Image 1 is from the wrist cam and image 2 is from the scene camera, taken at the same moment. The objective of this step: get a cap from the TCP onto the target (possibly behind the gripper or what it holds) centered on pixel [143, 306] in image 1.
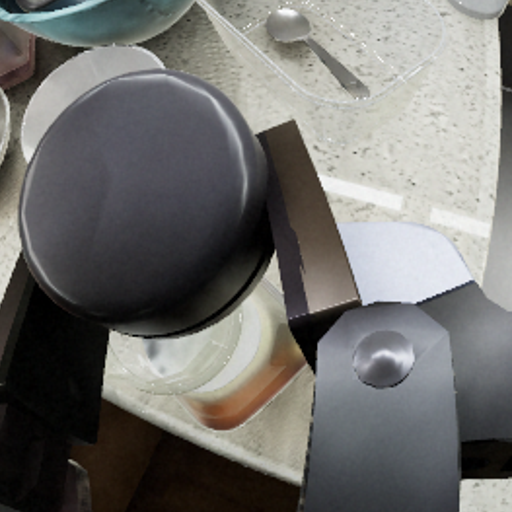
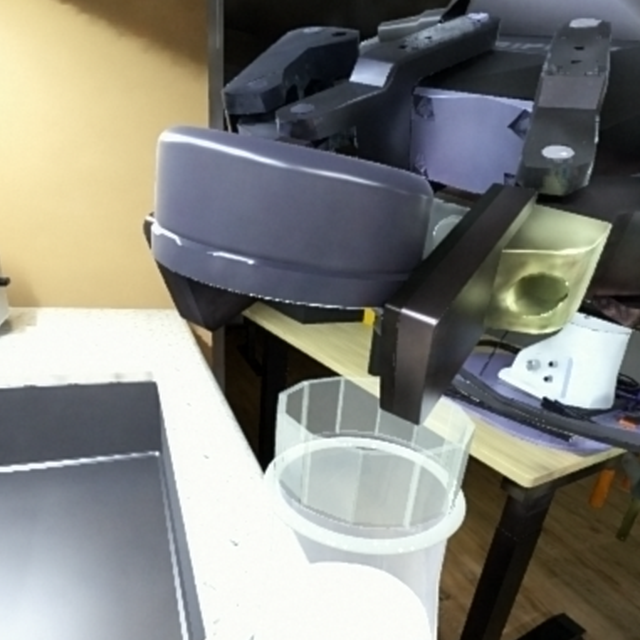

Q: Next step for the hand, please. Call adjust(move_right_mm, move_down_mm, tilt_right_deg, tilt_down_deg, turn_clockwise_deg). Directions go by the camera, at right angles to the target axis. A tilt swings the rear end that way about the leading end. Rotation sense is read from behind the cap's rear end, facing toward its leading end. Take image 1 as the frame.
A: adjust(-11.6, 10.9, 6, 0, 0)
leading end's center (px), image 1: (162, 216)
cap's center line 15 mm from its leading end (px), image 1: (116, 180)
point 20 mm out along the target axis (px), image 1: (101, 287)
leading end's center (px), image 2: (291, 270)
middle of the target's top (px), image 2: (374, 409)
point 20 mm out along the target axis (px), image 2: (390, 294)
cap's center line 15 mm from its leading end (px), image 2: (305, 161)
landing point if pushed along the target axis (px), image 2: (284, 401)
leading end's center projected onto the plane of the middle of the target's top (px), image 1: (195, 252)
